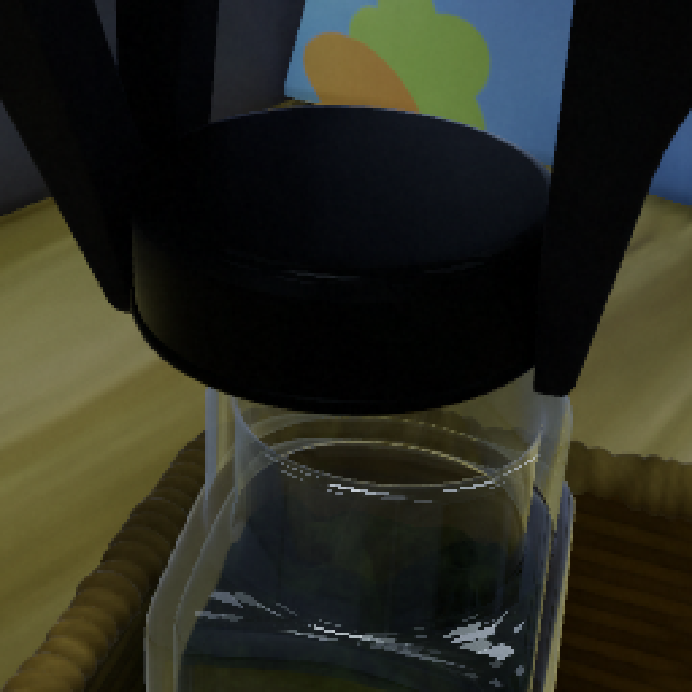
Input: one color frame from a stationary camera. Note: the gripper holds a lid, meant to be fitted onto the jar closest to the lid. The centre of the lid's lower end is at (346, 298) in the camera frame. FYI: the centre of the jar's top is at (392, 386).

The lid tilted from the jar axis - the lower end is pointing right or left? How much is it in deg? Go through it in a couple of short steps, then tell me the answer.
Lower end at (346, 298)
10 mm back along its center line: (349, 210)
If it were straight, that would be at (352, 209)
The difference has a component of 2.8 px left
At about 10.11 px/mm, that's 2.8 / 10.11 = 0.3 mm
Its top leans asin(0.3 / 10) = 2° that way, so its lower end points right
=> Right, 2 degrees

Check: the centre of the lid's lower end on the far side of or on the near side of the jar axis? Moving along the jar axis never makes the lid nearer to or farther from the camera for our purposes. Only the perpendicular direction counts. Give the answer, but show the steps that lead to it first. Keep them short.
Lower end at (346, 298), jar at (392, 386)
Gap along the axis ≈ 7.7 mm
Pushed straight on, it lands at (341, 362)
Its miss has a component of 18.9 px to the far side
Scale that way ≈ 5.02 px/mm
Offset = 18.9 / 5.02 = 3.8 mm
=> Far side

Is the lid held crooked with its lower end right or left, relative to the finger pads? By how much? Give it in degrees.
0 degrees
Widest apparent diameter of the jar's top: 366 px
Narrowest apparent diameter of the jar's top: 195 px
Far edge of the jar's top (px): (396, 300)
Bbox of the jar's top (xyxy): [210, 299, 573, 496]
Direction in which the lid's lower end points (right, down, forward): [-0.04, 0.88, 0.48]
